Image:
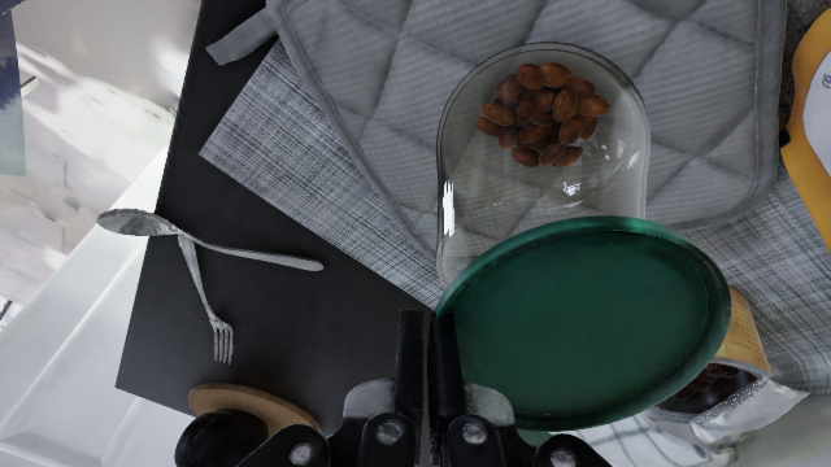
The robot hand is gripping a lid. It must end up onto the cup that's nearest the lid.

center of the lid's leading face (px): (569, 334)
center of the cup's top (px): (534, 274)
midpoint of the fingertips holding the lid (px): (425, 334)
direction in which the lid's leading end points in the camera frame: [-0.01, -0.60, 0.80]
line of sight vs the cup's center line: 51 deg
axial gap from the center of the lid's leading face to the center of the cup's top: 21.2 mm
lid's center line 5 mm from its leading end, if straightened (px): (570, 347)
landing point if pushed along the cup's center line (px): (568, 281)
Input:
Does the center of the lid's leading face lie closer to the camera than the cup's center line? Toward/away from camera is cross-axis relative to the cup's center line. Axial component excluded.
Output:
no
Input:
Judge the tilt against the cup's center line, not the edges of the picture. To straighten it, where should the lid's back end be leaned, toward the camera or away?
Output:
It should be leaned away from the camera.
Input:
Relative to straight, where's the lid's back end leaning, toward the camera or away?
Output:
It's leaning toward the camera.
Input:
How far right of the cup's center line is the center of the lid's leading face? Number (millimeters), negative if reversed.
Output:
11.1
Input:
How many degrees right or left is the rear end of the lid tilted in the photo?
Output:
13° right.
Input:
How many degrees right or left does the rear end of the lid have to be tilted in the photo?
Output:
13° left.
